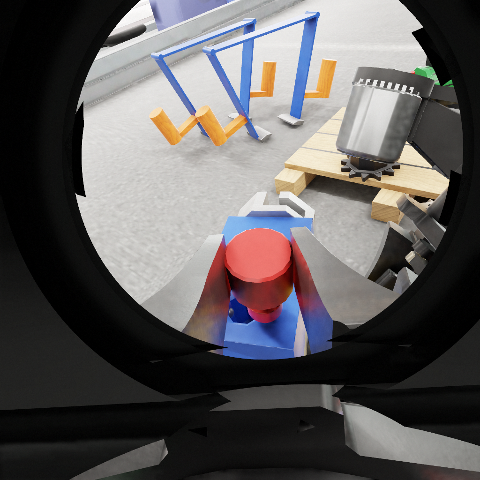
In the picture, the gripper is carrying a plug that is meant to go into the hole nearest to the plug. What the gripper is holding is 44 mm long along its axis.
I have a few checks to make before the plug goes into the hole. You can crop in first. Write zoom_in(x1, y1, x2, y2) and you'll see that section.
zoom_in(180, 220, 350, 390)
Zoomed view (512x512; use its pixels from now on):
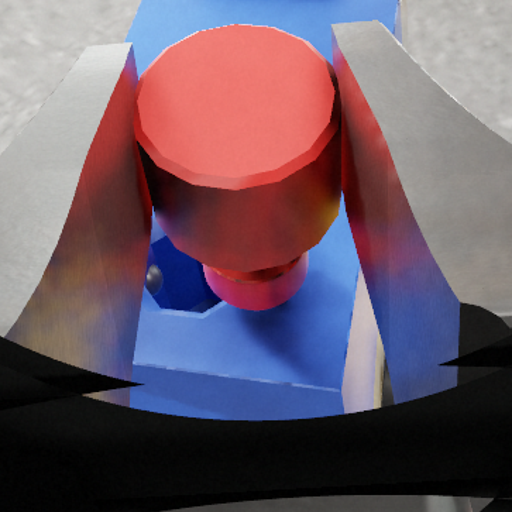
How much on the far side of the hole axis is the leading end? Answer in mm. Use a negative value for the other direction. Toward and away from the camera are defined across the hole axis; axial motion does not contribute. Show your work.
Leading end at (257, 275), hole at (191, 257)
Gap along the axis ≈ 2.1 mm
Pushed straight in, it lands at (259, 283)
Its miss has a component of 42.4 px to the near side
Scale that way ≈ 5.11 px/mm
Offset = 42.4 / 5.11 = 8.3 mm
So: -8.3
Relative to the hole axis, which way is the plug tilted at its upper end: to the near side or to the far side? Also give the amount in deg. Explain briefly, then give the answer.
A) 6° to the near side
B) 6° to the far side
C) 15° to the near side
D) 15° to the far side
If it were straight, the plug would be seen about 36° from end-on
It's seen about 30° from end-on
Its upper end leans 36 - 30 = 6° to the near side, so its leading end points to the far side
So: A
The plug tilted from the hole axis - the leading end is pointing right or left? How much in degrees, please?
3° left
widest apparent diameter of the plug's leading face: 87 px
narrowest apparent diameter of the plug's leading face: 77 px
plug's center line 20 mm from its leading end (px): (248, 204)
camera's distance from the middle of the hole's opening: 17.0 cm
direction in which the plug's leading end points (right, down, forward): [0.12, 0.66, 0.74]
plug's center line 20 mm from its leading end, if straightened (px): (237, 192)
